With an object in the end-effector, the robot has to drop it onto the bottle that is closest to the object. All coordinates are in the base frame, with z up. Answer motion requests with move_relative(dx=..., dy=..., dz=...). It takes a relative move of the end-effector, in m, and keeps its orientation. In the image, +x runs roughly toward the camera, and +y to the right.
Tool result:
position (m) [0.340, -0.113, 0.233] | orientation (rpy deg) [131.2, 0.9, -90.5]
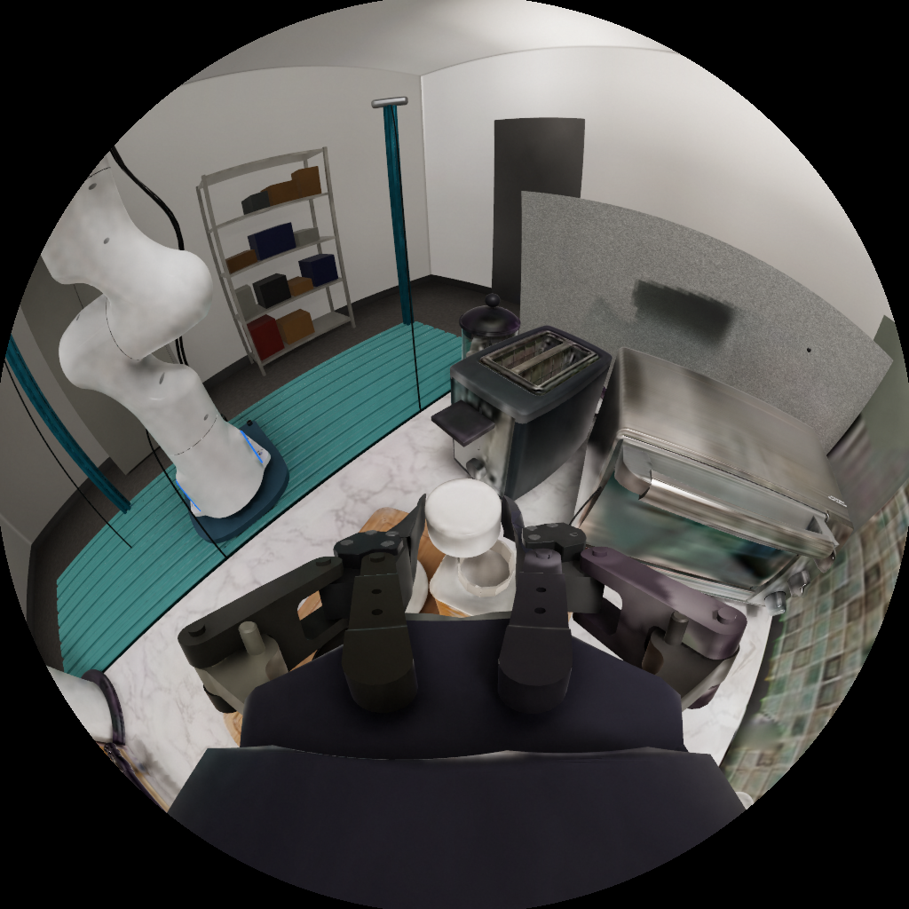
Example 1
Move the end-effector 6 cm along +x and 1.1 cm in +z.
move_relative(dx=0.060, dy=0.000, dz=0.011)
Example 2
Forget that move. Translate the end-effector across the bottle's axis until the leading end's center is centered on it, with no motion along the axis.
move_relative(dx=0.013, dy=0.014, dz=0.000)
